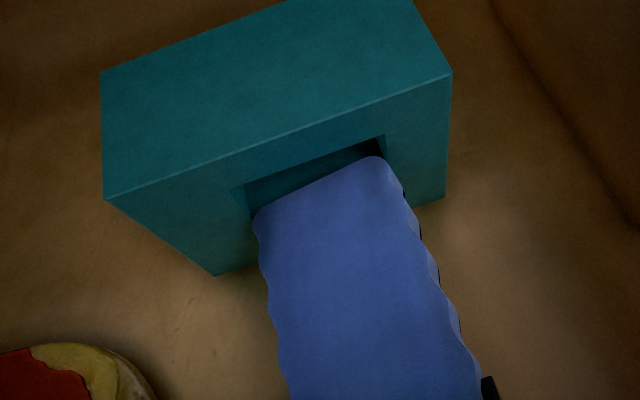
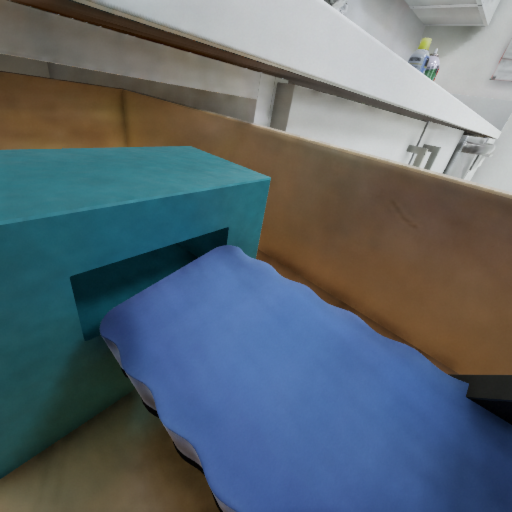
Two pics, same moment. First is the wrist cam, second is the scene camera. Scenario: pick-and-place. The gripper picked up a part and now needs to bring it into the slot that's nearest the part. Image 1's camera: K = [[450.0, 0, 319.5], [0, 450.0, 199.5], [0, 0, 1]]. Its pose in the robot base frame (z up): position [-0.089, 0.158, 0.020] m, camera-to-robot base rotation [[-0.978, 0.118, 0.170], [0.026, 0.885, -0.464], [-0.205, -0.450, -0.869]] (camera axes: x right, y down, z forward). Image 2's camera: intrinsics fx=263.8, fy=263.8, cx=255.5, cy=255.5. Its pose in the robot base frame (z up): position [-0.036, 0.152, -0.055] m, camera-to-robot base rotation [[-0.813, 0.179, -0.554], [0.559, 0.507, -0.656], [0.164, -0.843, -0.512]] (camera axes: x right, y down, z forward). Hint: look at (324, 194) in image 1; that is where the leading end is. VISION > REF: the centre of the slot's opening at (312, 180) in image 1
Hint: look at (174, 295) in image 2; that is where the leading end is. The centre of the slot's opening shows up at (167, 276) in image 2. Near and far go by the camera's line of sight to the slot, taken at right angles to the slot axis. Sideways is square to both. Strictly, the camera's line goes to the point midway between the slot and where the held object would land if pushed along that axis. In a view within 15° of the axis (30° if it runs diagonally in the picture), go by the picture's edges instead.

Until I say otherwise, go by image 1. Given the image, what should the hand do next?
Turn the part 11° clockwise, as seen from its tail end. Move the part 2.3 mm to the left and 8.3 mm nearer to the camera. Then slide it straight in.

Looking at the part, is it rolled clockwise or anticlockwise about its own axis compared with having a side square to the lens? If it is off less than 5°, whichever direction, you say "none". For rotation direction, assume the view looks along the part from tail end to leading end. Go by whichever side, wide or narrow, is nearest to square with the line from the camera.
anticlockwise
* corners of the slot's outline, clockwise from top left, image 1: (226, 190), (384, 133), (390, 171), (251, 220)
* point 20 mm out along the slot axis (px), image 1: (328, 229)
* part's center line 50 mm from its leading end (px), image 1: (365, 326)
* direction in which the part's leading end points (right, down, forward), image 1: [-0.25, -0.82, 0.51]
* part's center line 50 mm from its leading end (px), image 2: (284, 392)
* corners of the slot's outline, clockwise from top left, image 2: (67, 277), (228, 226), (223, 276), (85, 342)
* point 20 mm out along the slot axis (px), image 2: (204, 308)
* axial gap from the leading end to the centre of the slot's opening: 1.8 mm
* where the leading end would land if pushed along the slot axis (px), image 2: (171, 293)
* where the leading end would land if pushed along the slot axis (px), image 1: (322, 189)
